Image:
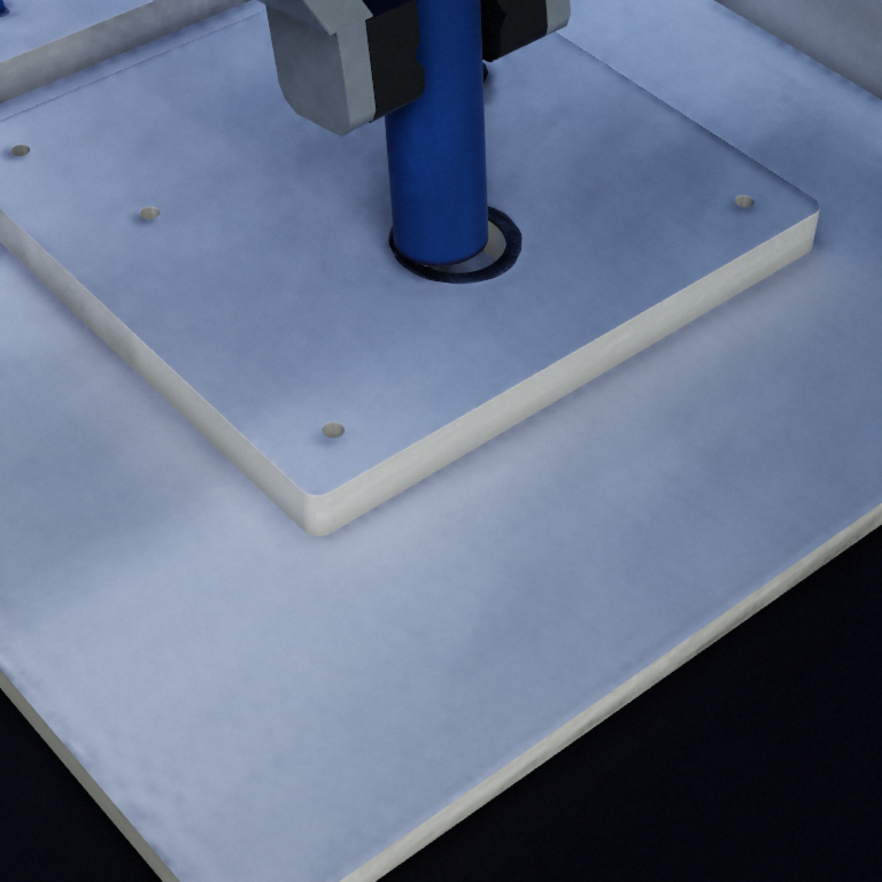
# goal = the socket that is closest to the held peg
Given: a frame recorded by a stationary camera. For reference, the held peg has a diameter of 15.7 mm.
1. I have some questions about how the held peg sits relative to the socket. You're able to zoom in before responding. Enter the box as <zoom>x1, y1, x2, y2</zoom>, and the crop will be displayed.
<zoom>200, 0, 630, 430</zoom>
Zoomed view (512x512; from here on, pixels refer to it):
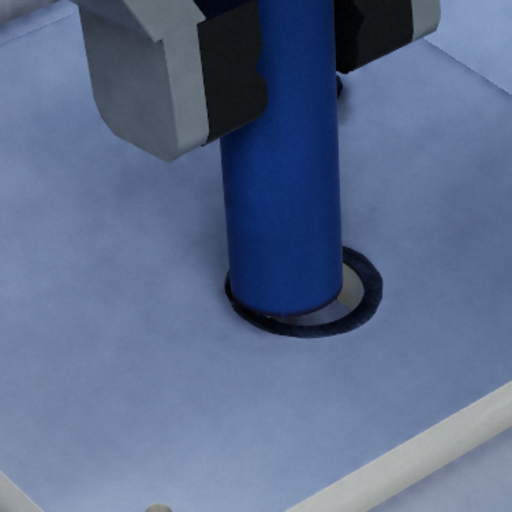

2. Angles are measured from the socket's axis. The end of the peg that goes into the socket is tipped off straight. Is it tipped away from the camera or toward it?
toward

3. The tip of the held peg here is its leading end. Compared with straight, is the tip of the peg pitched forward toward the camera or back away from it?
The tip is pitched forward toward the camera.

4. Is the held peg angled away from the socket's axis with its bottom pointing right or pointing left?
right

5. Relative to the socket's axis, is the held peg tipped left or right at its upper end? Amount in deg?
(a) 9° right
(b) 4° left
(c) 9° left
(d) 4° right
b

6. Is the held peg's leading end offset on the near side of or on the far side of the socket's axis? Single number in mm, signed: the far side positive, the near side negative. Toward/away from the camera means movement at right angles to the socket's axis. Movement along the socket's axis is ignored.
-4.5

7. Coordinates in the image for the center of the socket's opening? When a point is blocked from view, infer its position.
(303, 286)

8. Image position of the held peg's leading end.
(287, 286)

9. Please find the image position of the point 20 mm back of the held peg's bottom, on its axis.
(280, 163)

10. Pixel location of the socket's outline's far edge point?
(304, 248)

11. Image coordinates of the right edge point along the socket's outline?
(364, 288)

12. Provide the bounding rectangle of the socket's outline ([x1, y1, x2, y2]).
[244, 249, 363, 325]

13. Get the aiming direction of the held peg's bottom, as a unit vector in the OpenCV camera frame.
[0.05, 0.74, 0.67]

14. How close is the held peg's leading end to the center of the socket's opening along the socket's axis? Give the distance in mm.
3.5 mm

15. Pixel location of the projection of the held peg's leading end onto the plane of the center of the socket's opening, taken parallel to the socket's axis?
(286, 306)

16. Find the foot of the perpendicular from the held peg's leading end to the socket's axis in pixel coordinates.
(304, 266)
